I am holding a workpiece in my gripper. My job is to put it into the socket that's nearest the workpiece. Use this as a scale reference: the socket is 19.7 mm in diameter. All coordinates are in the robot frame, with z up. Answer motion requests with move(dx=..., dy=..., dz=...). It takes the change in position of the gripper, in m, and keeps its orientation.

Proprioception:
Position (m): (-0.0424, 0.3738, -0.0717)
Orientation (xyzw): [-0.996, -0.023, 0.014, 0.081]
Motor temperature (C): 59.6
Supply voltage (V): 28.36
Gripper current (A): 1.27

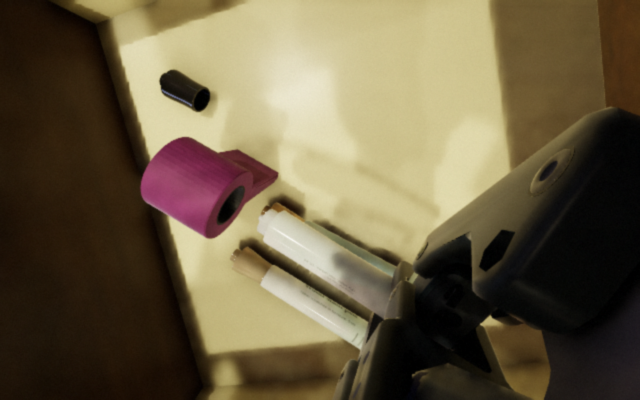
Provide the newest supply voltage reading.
28.36 V
